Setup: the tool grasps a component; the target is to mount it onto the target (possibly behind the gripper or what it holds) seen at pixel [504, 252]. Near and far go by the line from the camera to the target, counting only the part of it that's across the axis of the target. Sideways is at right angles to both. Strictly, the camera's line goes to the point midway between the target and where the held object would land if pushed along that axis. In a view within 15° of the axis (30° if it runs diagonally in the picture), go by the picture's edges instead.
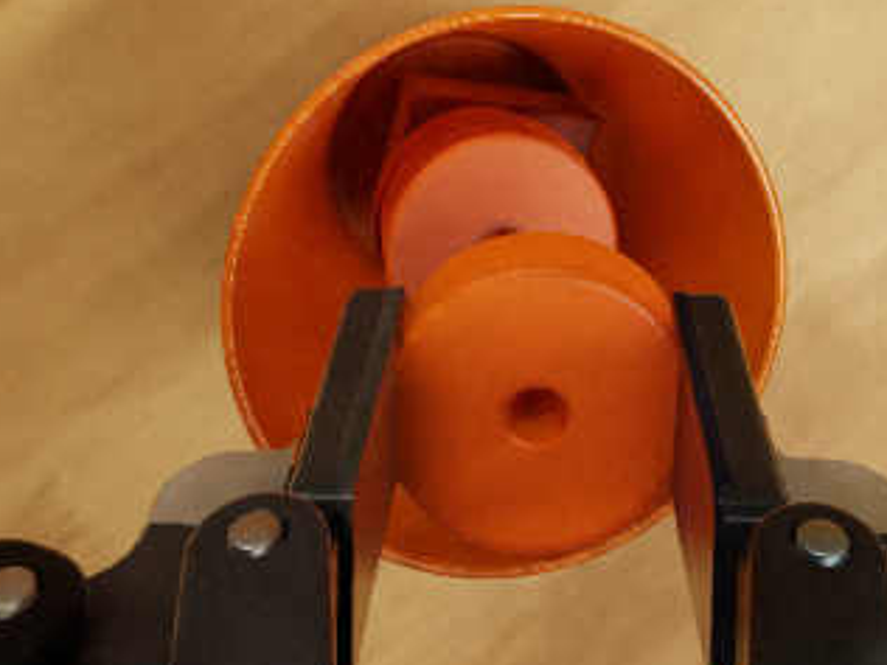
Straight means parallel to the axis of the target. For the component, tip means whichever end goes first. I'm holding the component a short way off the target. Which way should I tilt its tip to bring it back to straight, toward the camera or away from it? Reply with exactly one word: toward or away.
away
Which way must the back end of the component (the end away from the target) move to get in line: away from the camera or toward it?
Toward it
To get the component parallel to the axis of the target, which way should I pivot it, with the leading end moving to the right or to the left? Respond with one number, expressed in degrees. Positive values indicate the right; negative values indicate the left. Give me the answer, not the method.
-12.5
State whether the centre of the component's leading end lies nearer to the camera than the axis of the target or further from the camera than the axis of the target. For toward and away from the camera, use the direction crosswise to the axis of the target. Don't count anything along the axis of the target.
Further
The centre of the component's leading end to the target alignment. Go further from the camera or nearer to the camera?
Nearer
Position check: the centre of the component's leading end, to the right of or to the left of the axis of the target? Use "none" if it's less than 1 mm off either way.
Left
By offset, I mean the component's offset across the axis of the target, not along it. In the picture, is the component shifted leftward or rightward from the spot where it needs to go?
It's shifted leftward.
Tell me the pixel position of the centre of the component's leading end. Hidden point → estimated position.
(538,366)
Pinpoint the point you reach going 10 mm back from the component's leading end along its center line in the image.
(538,417)
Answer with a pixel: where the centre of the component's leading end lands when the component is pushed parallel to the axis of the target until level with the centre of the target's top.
(501,276)
